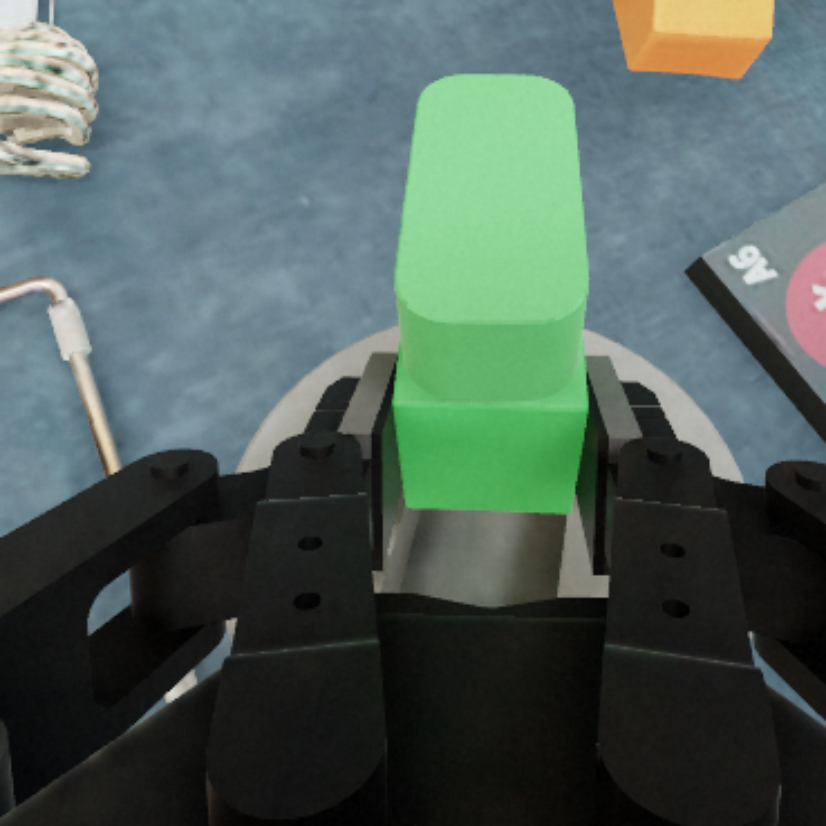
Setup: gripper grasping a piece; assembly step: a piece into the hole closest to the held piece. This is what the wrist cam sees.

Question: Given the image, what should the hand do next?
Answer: Swing the piece's back end 5 deg away from the camera, pivoting on its leading end. Turn it 9 deg clockwise, as seen from its back end. Shift the piece 13 mm toward the camera. Then guide it straight in.
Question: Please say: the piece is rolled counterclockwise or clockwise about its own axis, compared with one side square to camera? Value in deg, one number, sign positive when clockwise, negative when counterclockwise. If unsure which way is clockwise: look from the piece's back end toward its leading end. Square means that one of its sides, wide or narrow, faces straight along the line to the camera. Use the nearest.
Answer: 0
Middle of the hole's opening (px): (488, 501)
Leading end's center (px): (491, 371)
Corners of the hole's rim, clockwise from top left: (442, 372), (582, 394), (549, 677), (366, 639)
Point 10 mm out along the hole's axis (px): (488, 476)
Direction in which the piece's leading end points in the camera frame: [0.00, 0.72, 0.69]
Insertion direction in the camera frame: [0.00, 0.78, 0.63]
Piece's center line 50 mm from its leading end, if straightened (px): (495, 187)
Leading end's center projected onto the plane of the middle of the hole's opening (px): (490, 451)
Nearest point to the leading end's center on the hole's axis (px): (489, 422)
